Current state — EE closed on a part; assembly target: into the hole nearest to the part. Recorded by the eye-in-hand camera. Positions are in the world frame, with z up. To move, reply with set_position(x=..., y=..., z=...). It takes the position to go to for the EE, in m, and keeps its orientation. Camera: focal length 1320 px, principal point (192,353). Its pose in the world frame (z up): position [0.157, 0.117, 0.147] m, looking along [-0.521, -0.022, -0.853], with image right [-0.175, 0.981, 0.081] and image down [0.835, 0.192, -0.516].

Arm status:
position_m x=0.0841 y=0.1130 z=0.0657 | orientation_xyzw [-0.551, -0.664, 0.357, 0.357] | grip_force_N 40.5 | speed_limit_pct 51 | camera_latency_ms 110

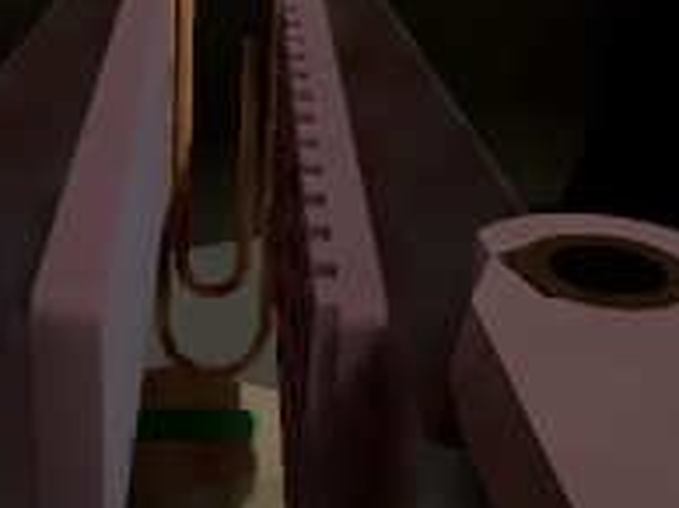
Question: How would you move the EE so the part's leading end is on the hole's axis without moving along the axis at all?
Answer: set_position(x=0.0870, y=0.1093, z=0.0670)
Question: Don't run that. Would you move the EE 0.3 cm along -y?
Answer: set_position(x=0.0841, y=0.1100, z=0.0657)
